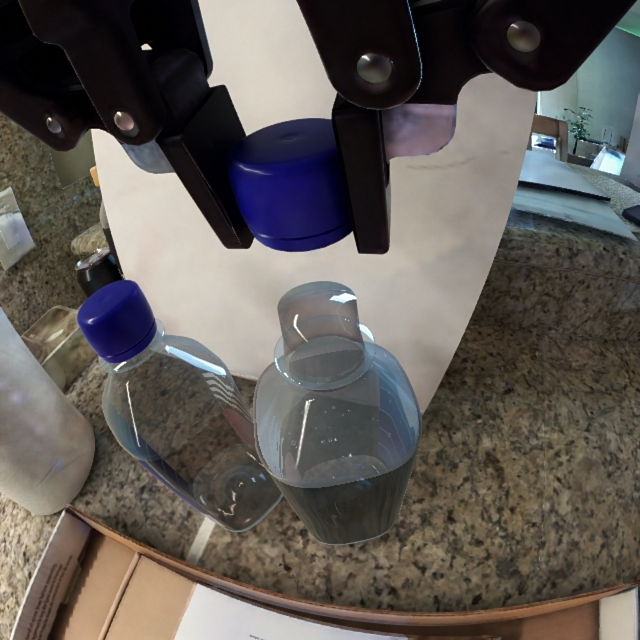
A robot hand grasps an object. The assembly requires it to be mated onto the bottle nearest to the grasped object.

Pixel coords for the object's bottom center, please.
[306, 216]
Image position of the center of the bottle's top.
[316, 302]
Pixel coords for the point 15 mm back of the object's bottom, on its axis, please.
[295, 164]
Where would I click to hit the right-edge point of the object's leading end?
[362, 206]
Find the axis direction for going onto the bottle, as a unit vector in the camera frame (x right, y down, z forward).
[0.12, 0.77, 0.63]
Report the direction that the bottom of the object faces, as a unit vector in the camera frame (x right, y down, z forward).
[0.14, 0.57, 0.81]
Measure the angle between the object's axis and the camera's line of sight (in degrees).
55
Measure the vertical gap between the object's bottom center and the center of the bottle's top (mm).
25.0
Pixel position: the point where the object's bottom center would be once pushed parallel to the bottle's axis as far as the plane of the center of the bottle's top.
[319, 296]
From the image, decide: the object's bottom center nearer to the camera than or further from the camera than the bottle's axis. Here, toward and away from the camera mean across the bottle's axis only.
Further
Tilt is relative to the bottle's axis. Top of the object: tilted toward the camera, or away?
Toward
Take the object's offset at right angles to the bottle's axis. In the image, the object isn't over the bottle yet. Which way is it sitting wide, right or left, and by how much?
Right, 1.0 mm
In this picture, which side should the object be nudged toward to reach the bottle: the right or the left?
It should be nudged toward the left.
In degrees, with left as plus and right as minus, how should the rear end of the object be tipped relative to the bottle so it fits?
-2°
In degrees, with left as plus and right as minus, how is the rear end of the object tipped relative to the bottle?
+2°
